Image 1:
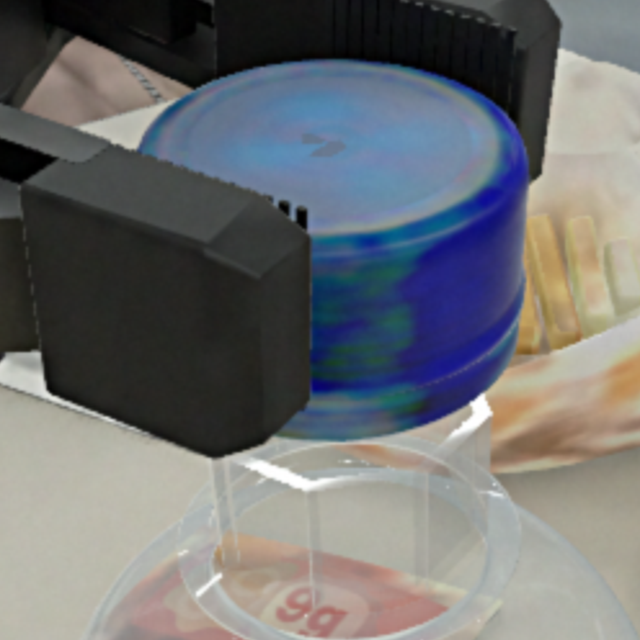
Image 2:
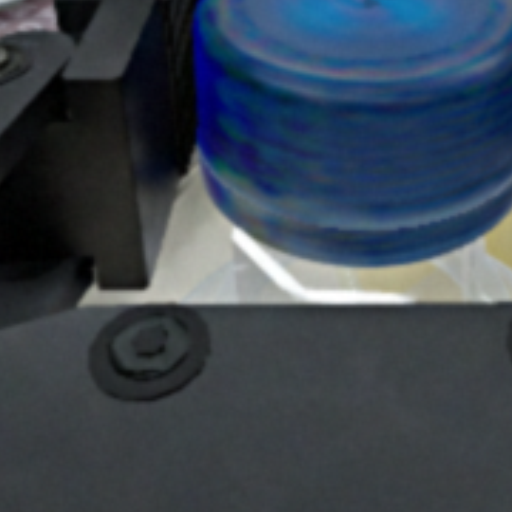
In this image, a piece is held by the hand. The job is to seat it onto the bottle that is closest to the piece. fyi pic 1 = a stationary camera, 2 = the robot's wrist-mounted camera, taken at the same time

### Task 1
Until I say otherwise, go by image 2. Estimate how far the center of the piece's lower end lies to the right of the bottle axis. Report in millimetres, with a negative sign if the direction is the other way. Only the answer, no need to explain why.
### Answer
+0.3
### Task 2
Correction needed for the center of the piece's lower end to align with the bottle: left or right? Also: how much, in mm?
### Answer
left, 0.3 mm
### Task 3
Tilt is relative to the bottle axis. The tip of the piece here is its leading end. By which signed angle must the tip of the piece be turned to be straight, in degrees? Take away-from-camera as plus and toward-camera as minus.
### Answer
+3°
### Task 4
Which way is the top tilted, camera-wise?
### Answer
Away from the camera.
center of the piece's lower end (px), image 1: (331, 327)
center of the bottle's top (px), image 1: (341, 400)
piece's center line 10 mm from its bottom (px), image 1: (330, 223)
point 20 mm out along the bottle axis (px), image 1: (332, 192)
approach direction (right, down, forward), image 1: [0.05, 0.73, 0.68]
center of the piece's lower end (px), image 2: (364, 151)
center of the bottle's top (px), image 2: (361, 206)
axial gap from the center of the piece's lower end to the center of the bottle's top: 7.5 mm
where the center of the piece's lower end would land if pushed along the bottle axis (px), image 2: (364, 209)
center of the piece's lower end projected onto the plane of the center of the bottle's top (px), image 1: (335, 400)
